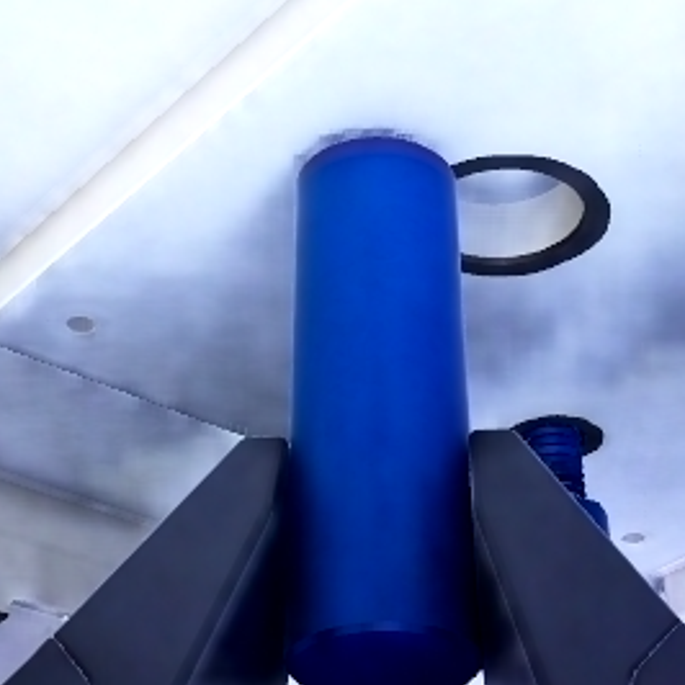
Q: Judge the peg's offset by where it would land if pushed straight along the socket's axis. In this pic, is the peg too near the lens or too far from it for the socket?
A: Too near
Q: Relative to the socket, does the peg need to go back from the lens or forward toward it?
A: Back from the lens, 10.4 mm.
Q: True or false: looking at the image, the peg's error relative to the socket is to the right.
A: False
